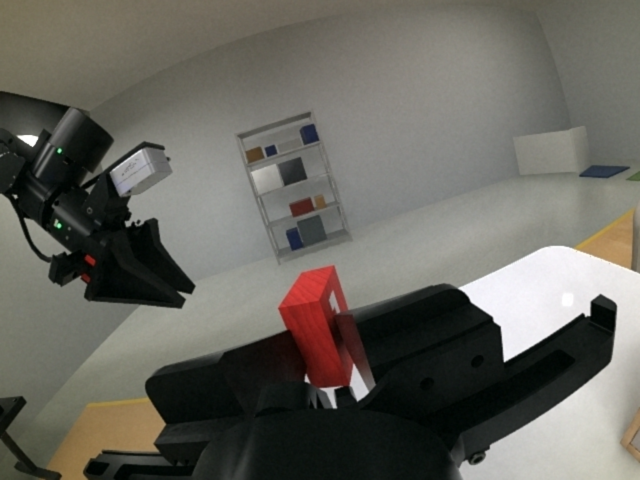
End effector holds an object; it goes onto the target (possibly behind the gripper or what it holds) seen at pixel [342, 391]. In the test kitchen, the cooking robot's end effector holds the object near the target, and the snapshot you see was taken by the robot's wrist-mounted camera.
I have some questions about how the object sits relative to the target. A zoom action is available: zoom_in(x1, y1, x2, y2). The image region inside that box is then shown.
zoom_in(290, 290, 420, 420)
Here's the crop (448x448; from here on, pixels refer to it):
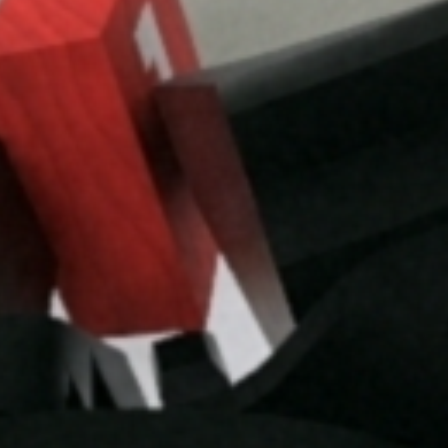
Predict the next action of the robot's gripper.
Turn the object 13.4 deg anticlockwise, as seen from its rear end. Move the object 2.9 mm to the left. Then guide it straight on.
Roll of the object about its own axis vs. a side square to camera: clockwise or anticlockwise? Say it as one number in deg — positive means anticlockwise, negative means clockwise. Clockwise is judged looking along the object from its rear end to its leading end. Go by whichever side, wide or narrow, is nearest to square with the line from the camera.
-20.8
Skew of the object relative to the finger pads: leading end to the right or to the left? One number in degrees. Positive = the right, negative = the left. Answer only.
-1.4
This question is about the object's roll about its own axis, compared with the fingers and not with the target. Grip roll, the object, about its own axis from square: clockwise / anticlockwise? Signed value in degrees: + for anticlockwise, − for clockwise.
-14.2
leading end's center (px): (162, 249)
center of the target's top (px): (181, 348)
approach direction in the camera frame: [0.30, 0.92, 0.24]
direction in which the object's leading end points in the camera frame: [0.30, 0.93, 0.21]
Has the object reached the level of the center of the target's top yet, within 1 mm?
no
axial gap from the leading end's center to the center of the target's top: 21.6 mm
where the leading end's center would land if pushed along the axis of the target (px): (197, 342)
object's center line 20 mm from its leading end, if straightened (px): (126, 149)
